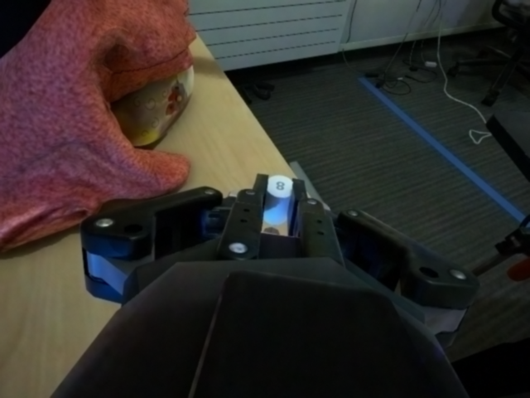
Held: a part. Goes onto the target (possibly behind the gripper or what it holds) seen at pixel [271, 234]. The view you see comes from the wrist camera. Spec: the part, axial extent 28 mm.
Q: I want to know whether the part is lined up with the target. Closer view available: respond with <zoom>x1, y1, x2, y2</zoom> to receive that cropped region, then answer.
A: <zoom>220, 160, 330, 270</zoom>
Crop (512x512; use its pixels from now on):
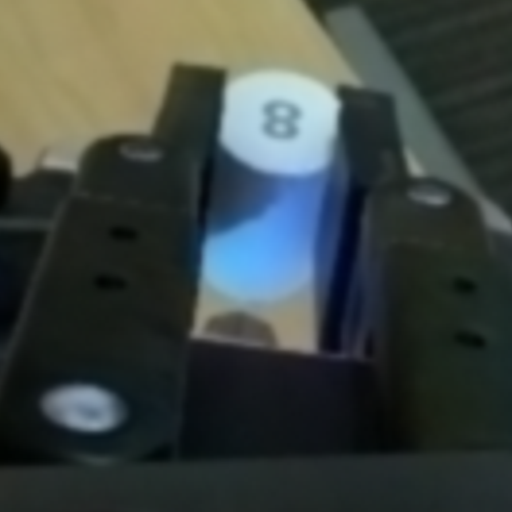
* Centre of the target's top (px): (238, 346)
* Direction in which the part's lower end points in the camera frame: [-0.09, 0.61, 0.79]
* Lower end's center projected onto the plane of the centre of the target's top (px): (233, 362)
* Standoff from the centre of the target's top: 31 mm
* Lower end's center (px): (254, 246)
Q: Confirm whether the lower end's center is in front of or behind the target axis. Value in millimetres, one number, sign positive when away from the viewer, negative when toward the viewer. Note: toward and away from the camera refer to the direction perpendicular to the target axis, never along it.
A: -3
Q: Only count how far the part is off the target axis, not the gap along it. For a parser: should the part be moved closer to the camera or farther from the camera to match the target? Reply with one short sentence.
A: It should be moved farther from the camera.
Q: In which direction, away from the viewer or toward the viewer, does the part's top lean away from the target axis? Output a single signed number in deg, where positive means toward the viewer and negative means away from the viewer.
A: 0.8
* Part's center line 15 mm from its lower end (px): (268, 181)
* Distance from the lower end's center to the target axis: 3 mm
